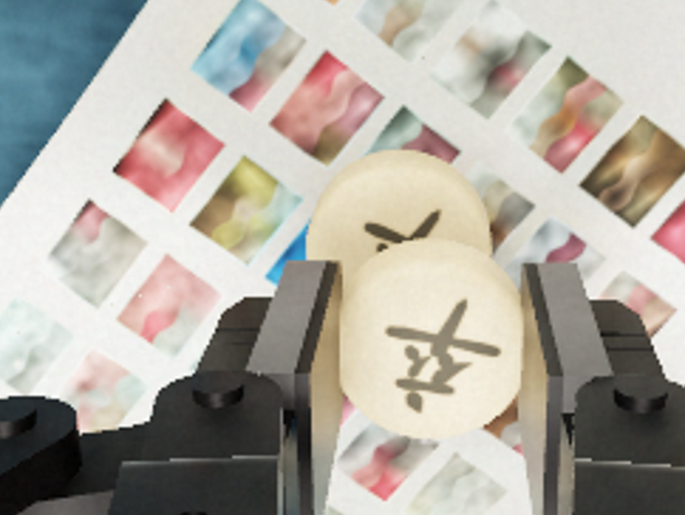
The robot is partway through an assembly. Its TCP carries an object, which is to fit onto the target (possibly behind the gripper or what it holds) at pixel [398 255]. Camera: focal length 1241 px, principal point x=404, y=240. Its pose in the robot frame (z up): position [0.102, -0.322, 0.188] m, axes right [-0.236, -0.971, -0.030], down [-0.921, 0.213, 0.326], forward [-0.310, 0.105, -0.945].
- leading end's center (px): x=431, y=324
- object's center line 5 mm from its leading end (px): x=430, y=339
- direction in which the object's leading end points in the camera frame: [0.03, -0.34, 0.94]
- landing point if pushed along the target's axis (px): x=431, y=311
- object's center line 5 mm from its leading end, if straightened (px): x=430, y=338
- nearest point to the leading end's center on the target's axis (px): x=396, y=267

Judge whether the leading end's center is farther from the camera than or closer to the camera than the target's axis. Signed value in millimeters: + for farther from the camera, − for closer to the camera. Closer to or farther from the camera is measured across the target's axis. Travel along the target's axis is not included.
7.8

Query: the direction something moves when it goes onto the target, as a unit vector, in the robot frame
[0.00, 0.00, -1.00]

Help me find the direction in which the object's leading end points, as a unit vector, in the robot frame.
[0.01, 0.00, -1.00]

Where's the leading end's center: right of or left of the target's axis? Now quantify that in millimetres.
5.0 mm right

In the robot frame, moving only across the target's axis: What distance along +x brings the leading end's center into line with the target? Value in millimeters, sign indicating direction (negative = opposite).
9.0
